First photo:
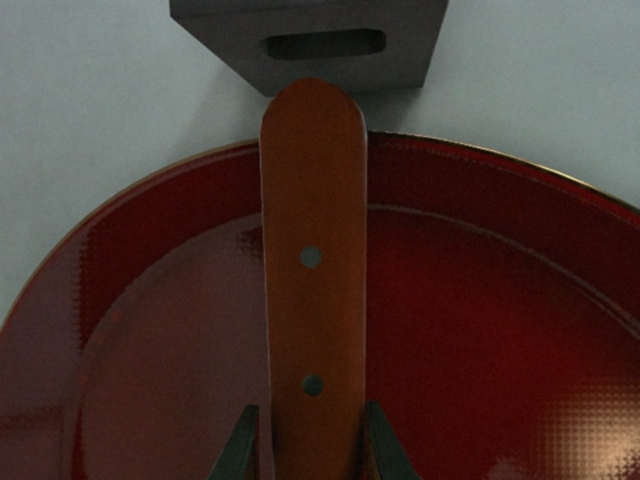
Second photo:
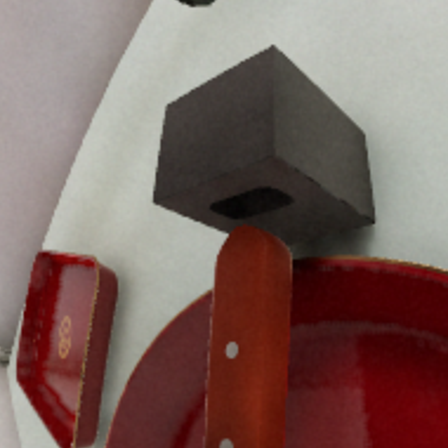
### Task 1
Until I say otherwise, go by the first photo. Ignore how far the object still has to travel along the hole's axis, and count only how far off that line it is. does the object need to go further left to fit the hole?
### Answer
no
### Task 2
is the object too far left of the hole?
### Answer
yes
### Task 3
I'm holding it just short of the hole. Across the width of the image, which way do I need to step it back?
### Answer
To the right.
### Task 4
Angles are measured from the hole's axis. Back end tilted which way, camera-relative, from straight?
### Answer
Toward the camera.
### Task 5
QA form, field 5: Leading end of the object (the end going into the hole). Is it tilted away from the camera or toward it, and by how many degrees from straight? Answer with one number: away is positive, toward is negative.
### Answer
5°
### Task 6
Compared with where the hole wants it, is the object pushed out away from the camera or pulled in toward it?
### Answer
Pushed out
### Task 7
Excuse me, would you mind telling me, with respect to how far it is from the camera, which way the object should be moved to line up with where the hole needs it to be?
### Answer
Nearer the camera
